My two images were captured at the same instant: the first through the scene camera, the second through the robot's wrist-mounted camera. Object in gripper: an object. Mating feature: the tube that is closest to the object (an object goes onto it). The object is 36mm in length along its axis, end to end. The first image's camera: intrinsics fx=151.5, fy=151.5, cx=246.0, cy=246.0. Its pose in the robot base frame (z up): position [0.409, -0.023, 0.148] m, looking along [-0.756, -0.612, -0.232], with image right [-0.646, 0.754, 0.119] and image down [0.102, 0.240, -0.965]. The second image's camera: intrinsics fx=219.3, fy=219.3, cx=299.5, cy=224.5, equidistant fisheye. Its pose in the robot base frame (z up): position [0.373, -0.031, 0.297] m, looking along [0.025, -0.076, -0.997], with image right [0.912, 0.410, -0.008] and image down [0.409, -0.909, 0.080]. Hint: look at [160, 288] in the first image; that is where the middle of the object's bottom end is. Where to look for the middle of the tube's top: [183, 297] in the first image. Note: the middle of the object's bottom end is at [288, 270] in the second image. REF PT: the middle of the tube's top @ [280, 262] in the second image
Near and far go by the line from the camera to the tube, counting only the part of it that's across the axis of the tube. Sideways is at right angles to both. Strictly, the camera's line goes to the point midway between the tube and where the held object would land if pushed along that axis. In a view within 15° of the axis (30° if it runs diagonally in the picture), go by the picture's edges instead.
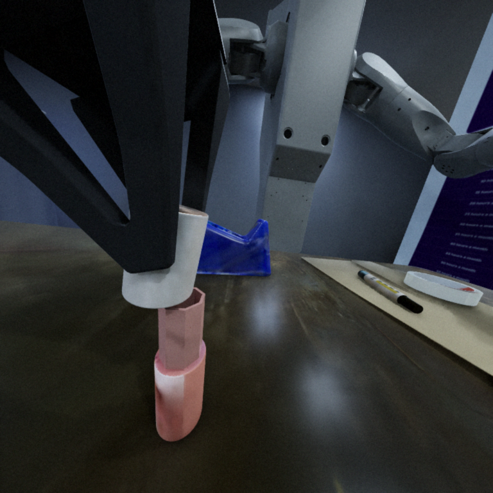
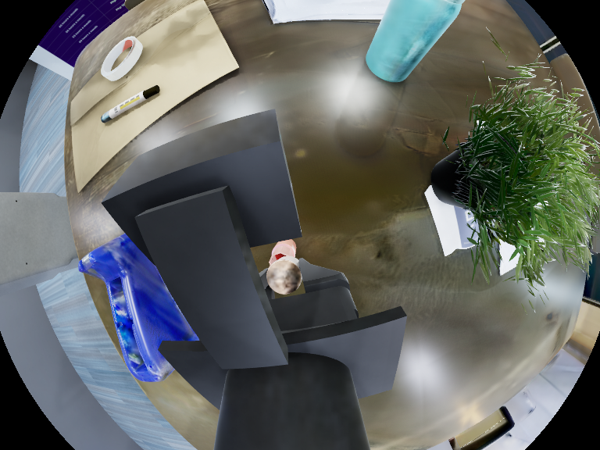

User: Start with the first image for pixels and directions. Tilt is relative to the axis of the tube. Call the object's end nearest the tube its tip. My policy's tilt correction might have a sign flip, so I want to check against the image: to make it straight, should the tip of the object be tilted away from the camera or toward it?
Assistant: The tip should be tilted toward the camera.
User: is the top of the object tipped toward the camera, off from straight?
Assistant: yes
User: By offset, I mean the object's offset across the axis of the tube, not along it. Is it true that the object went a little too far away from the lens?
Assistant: No
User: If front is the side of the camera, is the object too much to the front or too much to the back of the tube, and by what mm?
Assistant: Too much to the front, 2.5 mm.
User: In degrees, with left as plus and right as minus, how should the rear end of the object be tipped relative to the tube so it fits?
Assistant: +8°
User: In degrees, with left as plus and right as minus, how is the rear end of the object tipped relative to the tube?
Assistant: -8°
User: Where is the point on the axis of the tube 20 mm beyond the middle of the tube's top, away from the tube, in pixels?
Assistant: [184, 257]
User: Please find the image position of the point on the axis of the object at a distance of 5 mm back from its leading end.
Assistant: [162, 278]
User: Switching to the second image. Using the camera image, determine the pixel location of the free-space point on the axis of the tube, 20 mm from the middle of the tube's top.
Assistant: [277, 268]
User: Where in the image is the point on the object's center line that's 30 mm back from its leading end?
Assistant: [284, 275]
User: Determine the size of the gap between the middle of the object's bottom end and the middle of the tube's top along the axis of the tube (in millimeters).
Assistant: 6.9 mm
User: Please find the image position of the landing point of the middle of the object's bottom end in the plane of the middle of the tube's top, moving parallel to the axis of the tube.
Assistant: [289, 268]
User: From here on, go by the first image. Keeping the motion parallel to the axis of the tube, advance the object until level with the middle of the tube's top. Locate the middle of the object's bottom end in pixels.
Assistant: [161, 303]
